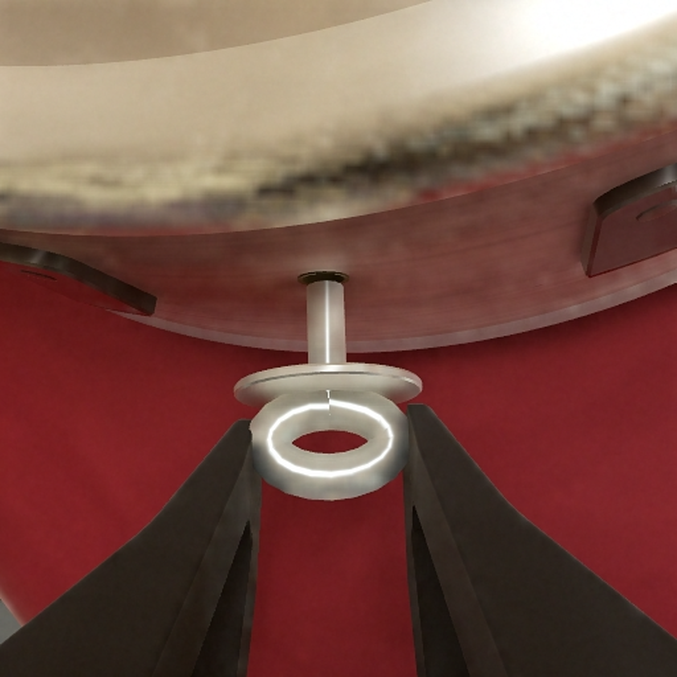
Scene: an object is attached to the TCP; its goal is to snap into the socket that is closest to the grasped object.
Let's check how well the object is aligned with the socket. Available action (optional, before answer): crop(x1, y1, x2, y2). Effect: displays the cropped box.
crop(130, 180, 450, 500)
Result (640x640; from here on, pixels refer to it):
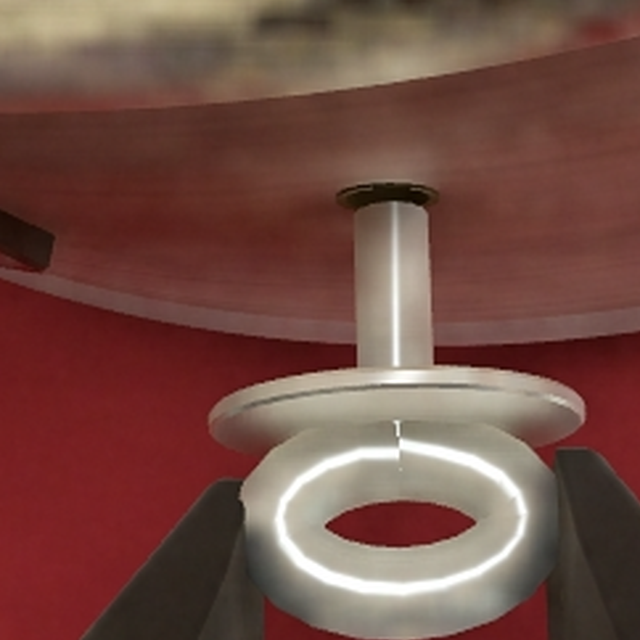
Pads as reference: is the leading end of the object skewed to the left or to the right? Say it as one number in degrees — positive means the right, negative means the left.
-2
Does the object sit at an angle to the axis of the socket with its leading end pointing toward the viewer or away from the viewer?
away
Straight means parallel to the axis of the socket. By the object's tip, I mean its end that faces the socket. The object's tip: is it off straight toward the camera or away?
Away, by 6°.
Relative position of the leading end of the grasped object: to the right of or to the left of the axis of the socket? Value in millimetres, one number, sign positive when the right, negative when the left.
0.2
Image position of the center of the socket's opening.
(387, 200)
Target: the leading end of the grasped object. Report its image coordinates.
(390, 214)
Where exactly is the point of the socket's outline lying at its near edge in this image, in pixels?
(387, 190)
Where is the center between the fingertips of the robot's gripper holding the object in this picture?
(404, 526)
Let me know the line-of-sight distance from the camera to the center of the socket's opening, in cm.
11.7 cm
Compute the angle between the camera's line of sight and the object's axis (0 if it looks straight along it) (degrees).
70 degrees
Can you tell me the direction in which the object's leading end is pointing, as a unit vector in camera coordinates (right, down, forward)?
[-0.04, -0.96, 0.28]
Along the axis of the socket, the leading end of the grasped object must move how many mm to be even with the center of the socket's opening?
1.1 mm
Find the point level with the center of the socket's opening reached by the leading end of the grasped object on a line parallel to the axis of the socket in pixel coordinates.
(390, 200)
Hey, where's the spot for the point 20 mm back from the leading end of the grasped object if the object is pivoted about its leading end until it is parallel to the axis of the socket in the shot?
(396, 480)
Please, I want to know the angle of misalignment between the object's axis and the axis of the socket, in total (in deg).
6 degrees
